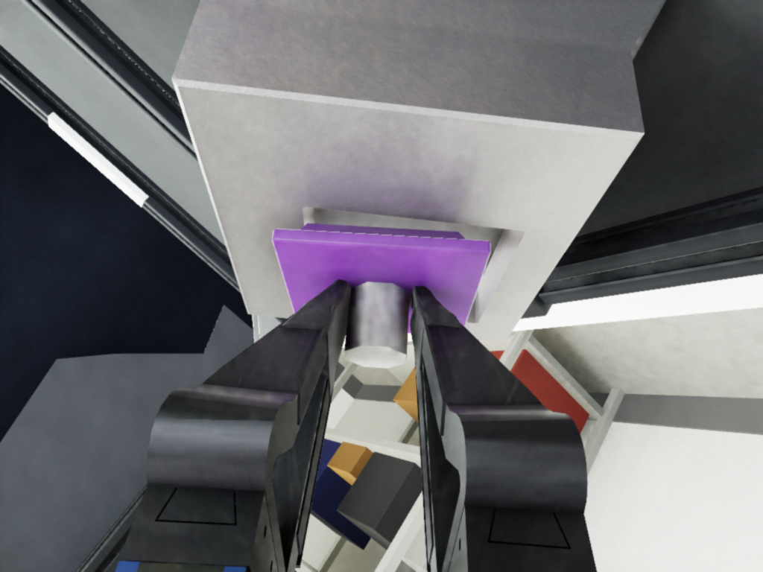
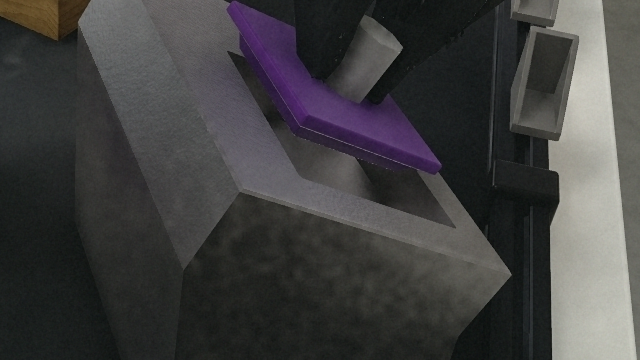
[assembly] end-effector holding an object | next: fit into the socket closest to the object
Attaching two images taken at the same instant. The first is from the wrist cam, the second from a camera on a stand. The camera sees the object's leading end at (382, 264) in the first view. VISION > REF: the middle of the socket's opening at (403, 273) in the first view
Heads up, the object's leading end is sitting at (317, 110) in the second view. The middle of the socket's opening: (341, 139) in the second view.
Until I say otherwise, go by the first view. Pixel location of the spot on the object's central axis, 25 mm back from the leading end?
(376, 347)
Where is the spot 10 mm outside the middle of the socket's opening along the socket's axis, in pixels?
(400, 303)
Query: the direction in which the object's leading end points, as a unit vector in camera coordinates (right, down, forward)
[0.06, -0.89, 0.46]
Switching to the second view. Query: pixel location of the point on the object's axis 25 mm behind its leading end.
(371, 39)
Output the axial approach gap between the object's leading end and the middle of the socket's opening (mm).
2 mm
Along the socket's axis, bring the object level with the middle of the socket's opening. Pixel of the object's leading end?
(312, 116)
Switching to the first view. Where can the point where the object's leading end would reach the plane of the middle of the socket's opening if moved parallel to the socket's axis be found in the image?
(382, 258)
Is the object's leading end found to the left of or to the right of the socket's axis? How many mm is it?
left, 6 mm
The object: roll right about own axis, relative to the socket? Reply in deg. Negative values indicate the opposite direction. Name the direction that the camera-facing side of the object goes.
-3
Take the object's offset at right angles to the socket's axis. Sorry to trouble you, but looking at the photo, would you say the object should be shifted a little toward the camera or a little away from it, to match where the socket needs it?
away
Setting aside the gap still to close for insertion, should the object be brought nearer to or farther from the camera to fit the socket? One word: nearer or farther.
farther
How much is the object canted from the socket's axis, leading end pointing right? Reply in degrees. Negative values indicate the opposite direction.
-2
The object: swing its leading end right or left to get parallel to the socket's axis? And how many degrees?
right, 2°
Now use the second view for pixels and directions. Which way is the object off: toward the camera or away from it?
Away from the camera, 1 mm.
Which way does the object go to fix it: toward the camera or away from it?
Toward the camera, 1 mm.
